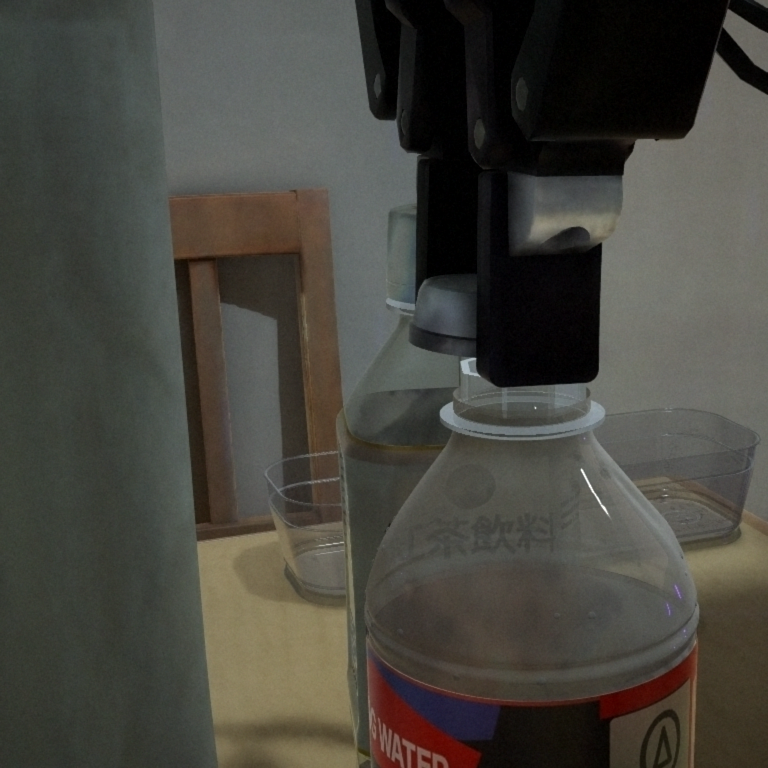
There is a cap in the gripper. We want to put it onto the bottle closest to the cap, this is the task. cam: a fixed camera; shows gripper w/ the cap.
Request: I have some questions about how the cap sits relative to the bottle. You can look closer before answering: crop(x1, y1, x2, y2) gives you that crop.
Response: crop(330, 170, 660, 500)
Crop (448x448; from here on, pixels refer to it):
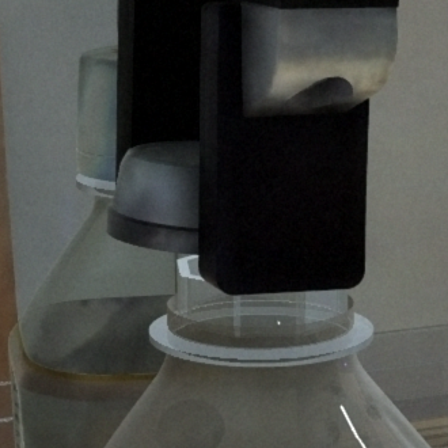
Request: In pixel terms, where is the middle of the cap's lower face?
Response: (212, 235)
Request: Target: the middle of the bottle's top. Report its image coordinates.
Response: (260, 264)
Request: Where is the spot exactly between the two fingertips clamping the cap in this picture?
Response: (232, 262)
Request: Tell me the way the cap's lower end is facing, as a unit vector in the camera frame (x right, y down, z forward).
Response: [-0.04, 0.98, 0.22]
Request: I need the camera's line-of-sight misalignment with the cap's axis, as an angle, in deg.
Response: 79 degrees
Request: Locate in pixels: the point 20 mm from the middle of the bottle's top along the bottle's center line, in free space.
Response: (259, 122)
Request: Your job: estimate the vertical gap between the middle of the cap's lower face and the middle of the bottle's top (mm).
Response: 3.7 mm
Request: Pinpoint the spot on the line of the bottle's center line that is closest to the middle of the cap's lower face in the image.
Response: (260, 238)
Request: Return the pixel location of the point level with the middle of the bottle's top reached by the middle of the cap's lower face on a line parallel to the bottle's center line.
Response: (213, 261)
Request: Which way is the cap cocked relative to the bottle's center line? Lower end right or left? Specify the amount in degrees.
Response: left, 4 degrees
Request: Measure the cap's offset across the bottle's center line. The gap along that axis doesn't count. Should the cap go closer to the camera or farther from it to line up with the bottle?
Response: Closer
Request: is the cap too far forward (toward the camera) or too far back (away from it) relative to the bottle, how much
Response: too far back, 2.3 mm
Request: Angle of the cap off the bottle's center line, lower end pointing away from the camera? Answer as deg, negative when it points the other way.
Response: -2
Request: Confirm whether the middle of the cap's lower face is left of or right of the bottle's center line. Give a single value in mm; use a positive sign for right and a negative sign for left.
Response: -6.7
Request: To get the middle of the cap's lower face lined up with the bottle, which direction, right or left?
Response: right
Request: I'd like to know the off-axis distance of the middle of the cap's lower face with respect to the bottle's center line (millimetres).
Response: 7.0 mm
